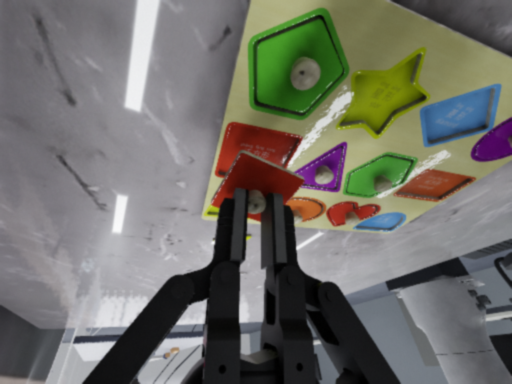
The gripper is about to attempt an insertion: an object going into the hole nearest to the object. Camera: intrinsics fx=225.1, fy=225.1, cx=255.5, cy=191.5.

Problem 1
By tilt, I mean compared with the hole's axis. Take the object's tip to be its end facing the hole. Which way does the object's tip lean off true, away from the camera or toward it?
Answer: Away
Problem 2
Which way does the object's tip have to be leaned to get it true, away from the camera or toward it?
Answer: Toward
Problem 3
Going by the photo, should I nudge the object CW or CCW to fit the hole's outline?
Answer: Nudge it 13° CCW.
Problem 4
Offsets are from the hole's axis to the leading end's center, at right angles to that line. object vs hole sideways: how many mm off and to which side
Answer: 2.4 mm, left
